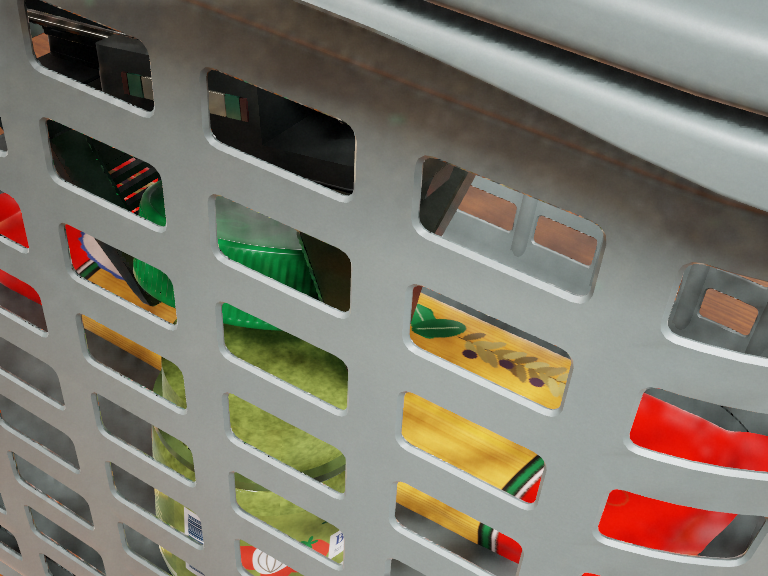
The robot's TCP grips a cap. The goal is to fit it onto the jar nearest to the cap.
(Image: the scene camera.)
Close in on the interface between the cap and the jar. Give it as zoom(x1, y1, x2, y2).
zoom(30, 140, 460, 570)
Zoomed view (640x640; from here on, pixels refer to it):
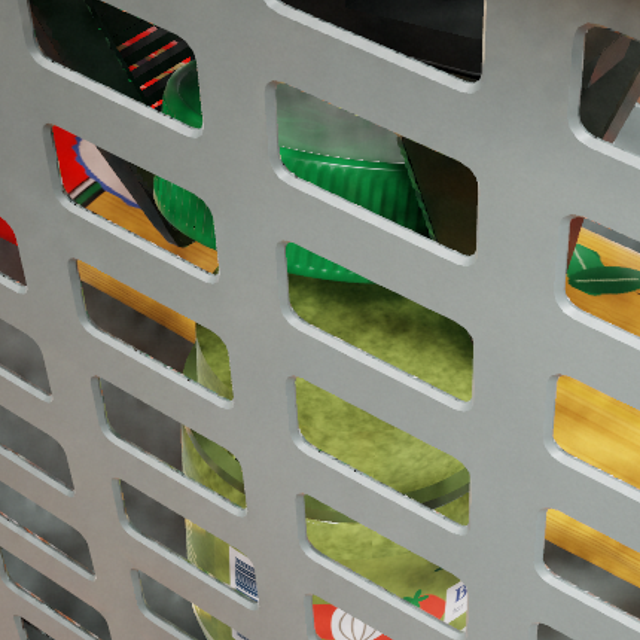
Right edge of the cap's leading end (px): x=531, y=228

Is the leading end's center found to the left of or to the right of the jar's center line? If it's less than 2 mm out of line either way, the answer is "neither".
Left
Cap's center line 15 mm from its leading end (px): x=355, y=128
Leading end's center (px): x=345, y=207

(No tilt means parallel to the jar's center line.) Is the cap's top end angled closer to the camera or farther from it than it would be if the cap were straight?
It's angled farther from the camera.

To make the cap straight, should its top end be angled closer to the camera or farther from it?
It should be angled closer to the camera.
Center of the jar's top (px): x=359, y=315

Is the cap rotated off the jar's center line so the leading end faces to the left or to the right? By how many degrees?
Left, 5.0 deg
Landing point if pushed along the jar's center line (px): x=343, y=305

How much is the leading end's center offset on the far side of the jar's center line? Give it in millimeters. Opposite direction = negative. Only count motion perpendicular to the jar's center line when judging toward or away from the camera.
2.5
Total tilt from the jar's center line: 18.4 deg
